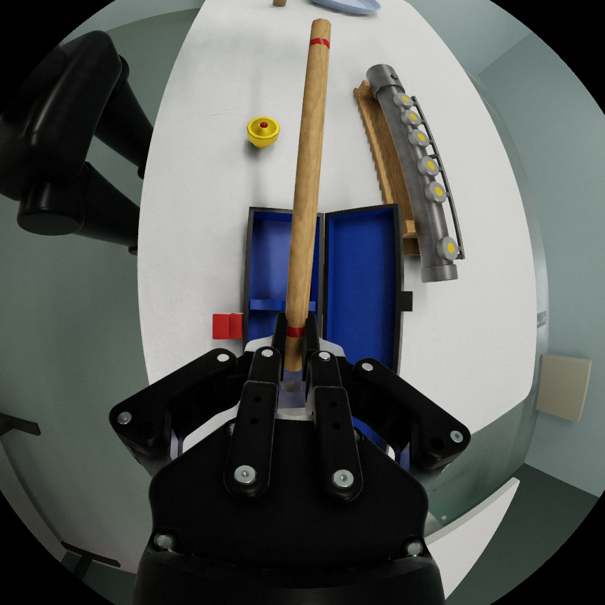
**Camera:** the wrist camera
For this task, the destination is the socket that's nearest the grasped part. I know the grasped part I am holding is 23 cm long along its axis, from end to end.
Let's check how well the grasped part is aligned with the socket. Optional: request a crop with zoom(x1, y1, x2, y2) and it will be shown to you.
zoom(230, 300, 330, 400)
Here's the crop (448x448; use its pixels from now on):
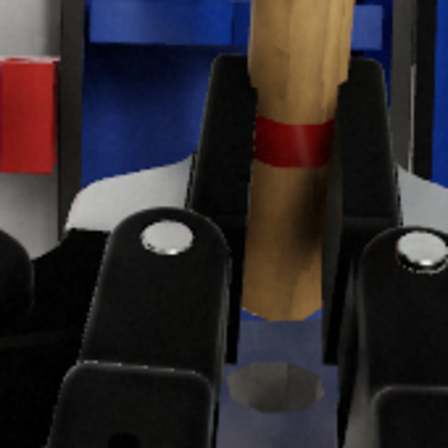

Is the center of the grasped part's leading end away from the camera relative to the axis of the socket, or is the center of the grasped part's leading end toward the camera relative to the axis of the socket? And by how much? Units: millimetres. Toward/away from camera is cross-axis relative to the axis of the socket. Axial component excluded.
away, 4.2 mm

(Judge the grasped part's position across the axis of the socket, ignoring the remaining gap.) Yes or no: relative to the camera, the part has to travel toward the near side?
Yes

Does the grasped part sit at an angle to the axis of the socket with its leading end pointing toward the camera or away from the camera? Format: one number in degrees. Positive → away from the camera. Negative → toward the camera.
4

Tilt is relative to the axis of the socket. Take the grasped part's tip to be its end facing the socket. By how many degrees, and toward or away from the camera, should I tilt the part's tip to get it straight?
4 degrees, toward the camera.

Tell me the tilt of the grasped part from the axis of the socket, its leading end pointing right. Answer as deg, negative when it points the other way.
-1
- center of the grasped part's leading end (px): [279, 300]
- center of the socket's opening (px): [275, 386]
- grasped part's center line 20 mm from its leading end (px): [289, 169]
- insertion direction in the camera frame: [-0.07, 0.97, 0.22]
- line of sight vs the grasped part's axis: 59 degrees
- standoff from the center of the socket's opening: 11.4 mm
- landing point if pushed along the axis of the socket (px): [275, 370]
